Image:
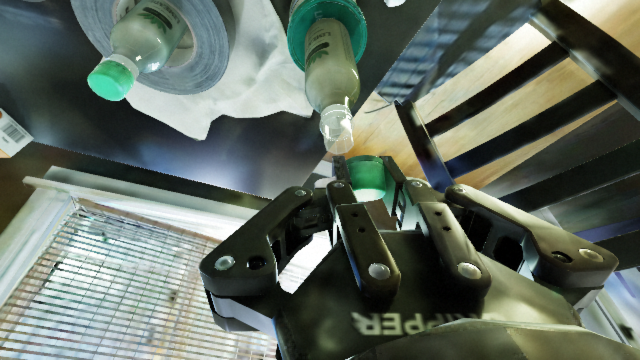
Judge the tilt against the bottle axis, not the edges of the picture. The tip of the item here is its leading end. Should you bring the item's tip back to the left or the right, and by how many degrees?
The left, 4°

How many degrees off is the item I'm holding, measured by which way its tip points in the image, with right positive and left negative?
4°

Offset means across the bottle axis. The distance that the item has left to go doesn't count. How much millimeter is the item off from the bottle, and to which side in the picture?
13.0 mm to the right

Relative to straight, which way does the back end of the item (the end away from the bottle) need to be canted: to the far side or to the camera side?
Camera side
